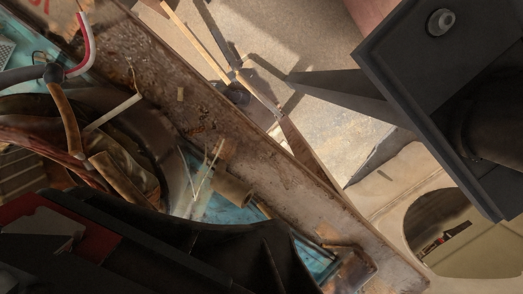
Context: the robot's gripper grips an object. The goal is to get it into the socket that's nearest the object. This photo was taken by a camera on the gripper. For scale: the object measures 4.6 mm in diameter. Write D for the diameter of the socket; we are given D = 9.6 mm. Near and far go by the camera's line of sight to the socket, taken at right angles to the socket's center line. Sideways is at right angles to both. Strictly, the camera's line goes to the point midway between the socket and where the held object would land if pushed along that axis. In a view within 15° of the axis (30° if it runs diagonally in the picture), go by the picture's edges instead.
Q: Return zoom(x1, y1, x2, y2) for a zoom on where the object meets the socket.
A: zoom(200, 170, 300, 270)
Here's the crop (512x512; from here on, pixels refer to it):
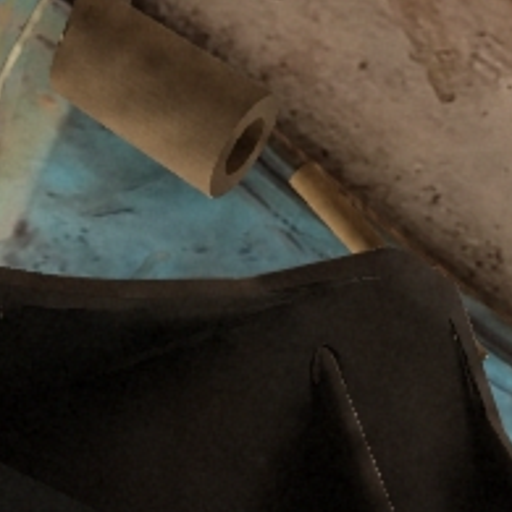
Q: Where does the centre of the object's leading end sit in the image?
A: (301, 172)
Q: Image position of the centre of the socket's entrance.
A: (245, 146)
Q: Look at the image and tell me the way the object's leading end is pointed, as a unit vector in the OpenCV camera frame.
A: [-0.66, -0.61, 0.43]
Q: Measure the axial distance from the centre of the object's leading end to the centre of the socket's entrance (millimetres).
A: 7.1
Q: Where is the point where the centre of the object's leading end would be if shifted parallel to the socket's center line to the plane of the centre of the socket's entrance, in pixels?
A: (263, 148)
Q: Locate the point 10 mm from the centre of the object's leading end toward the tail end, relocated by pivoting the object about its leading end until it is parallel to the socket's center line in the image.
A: (357, 208)
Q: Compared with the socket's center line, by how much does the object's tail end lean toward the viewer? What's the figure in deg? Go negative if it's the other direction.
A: 2
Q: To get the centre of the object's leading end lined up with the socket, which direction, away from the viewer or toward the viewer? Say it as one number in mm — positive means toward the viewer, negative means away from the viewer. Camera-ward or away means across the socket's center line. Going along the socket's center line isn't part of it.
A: 8.3
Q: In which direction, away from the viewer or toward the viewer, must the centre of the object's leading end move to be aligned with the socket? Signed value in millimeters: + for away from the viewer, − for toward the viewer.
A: -8.3
